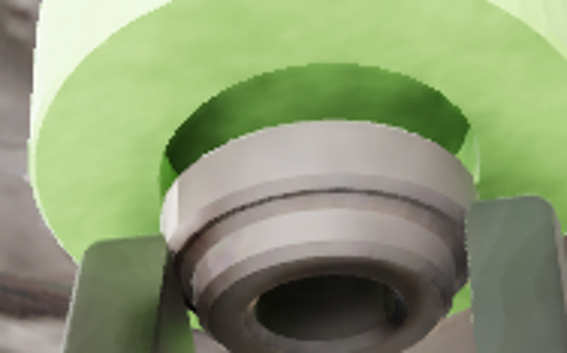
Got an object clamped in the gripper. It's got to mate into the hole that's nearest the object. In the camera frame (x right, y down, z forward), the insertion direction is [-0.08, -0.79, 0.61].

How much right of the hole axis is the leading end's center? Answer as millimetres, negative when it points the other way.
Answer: -0.1
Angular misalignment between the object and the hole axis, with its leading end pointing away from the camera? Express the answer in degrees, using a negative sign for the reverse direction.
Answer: -8
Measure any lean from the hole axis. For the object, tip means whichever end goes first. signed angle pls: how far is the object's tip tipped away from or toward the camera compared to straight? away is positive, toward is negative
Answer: -8°
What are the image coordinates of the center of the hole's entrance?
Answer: (320, 178)
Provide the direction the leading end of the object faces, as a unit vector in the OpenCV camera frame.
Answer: [-0.07, -0.86, 0.50]
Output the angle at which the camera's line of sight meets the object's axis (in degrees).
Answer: 58
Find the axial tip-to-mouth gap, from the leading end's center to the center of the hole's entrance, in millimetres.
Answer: 2.4
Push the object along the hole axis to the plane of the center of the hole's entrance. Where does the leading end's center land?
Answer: (318, 182)
